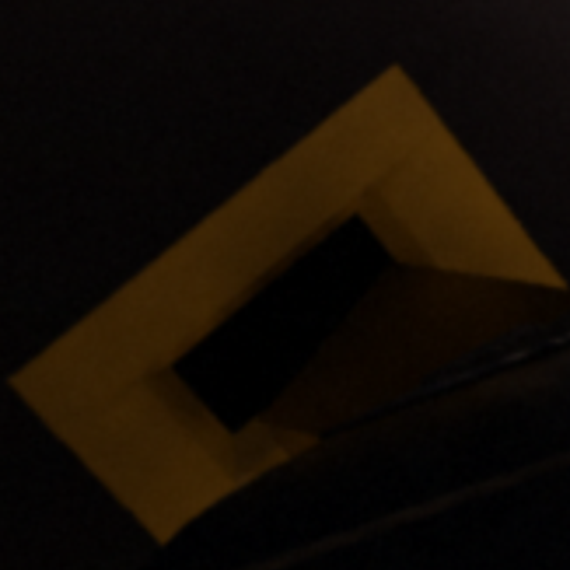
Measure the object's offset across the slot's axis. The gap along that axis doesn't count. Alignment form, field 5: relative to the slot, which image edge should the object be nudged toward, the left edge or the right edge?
Left edge
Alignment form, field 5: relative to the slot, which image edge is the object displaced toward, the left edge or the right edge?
Right edge
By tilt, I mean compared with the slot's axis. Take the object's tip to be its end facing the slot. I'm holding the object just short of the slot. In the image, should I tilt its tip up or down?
Up
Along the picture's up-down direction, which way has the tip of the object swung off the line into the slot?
Downward
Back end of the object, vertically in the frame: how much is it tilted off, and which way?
13°, up
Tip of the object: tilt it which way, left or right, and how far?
16° to the right
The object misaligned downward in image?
Yes
